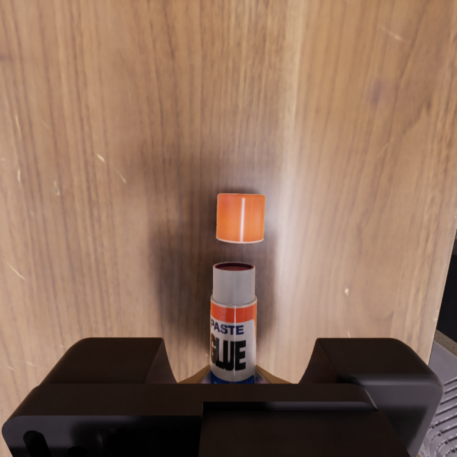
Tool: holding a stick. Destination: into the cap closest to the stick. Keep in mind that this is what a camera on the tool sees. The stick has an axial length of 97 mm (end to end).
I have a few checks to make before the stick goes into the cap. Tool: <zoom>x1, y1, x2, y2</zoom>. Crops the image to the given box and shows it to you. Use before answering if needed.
<zoom>110, 227, 340, 457</zoom>
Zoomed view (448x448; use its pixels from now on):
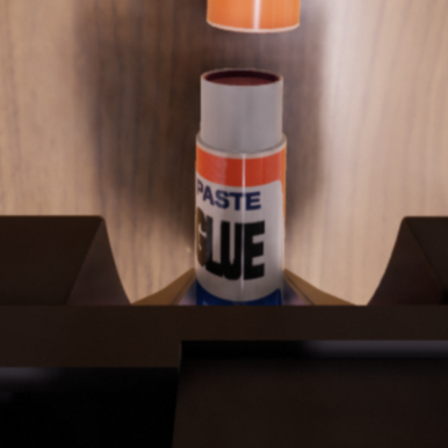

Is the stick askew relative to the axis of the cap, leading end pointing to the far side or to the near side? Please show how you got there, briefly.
Leading end at [241, 76]
50 mm back along its center line: [239, 239]
If it were straight, that would be at [236, 228]
The difference has a component of 12.4 px to the near side
At about 2.21 px/mm, that's 12.4 / 2.21 = 5.6 mm
Its tail end leans asin(5.6 / 50) = 6° that way, so its leading end points to the far side
Answer: Far side

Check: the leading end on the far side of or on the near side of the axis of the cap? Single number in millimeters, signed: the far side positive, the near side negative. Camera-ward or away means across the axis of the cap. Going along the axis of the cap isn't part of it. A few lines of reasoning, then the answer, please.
Leading end at [241, 76], cap at [252, 22]
Gap along the axis ≈ 15.6 mm
Pushed straight in, it lands at [243, 24]
Its miss has a component of 2.8 px to the near side
Scale that way ≈ 0.72 px/mm
Offset = 2.8 / 0.72 = 3.9 mm
Answer: -3.9

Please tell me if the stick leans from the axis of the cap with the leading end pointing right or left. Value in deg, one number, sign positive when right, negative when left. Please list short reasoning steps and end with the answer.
Leading end at [241, 76]
50 mm back along its center line: [239, 239]
If it were straight, that would be at [236, 228]
The difference has a component of 3.9 px right
At about 3.25 px/mm, that's 3.9 / 3.25 = 1.2 mm
Its tail end leans asin(1.2 / 50) = 1° that way, so its leading end points left
Answer: -1
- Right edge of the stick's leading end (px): [282, 77]
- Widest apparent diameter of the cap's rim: 85 px
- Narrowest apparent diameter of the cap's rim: 18 px
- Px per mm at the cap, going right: 3.4
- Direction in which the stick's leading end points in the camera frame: [0.01, -1.00, -0.06]
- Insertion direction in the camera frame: [0.03, -0.99, -0.17]
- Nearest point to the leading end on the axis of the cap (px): [250, 72]
